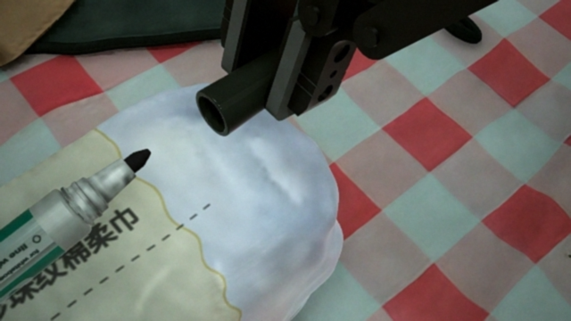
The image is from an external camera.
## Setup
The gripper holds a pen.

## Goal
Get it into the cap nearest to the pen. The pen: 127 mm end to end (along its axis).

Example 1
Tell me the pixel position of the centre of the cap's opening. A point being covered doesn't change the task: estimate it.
(211, 114)
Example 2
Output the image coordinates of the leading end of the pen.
(149, 150)
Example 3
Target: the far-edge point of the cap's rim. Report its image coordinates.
(205, 118)
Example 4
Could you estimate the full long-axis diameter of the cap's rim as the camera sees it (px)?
41 px
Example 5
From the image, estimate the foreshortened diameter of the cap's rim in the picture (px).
15 px
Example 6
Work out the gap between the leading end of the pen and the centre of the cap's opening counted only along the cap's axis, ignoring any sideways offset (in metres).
0.0230 m
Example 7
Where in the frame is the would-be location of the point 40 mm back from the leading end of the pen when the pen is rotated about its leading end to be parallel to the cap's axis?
(25, 230)
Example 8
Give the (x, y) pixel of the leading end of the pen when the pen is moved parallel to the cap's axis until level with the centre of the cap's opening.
(211, 111)
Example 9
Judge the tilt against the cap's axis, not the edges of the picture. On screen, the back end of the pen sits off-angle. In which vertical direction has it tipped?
Down
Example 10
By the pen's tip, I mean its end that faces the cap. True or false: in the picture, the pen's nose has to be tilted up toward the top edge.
False
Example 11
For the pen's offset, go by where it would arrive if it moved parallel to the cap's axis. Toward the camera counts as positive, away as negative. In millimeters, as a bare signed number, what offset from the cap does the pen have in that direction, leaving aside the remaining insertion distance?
1.3
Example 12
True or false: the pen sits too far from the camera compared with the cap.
False
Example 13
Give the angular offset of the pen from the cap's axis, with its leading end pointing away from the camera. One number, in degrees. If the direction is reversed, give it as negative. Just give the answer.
-10
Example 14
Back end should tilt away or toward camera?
toward
